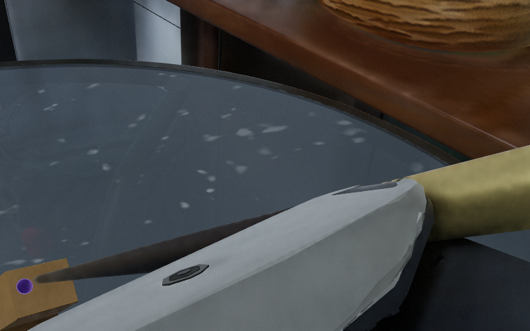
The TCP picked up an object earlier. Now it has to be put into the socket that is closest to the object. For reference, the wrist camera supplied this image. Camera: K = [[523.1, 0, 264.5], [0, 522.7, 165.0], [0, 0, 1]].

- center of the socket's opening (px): (24, 286)
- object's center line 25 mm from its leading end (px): (52, 277)
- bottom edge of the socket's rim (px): (23, 293)
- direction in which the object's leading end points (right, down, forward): [-0.59, 0.22, 0.78]
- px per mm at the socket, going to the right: 2.2
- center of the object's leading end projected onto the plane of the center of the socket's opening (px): (19, 292)
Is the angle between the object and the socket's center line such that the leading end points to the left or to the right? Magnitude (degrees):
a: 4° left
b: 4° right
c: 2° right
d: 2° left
c
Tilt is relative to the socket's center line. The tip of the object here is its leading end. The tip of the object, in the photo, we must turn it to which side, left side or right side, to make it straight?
left
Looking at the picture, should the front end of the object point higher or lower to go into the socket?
lower
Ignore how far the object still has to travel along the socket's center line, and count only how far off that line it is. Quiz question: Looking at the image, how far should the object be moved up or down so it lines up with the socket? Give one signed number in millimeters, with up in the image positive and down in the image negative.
+4 mm
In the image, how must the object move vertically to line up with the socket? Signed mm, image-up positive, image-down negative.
+4 mm
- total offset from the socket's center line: 4 mm
